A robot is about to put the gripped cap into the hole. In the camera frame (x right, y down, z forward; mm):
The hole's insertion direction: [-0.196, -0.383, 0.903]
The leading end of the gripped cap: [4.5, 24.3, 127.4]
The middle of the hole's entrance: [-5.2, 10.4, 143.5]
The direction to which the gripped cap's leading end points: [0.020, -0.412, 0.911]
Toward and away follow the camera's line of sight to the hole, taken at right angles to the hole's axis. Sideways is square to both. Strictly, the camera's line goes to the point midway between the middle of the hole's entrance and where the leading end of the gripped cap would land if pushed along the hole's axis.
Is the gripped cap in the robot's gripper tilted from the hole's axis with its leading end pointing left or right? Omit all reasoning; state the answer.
Right
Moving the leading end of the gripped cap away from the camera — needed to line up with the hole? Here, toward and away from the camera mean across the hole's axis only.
No
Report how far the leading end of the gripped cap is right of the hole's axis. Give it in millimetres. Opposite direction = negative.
3.2
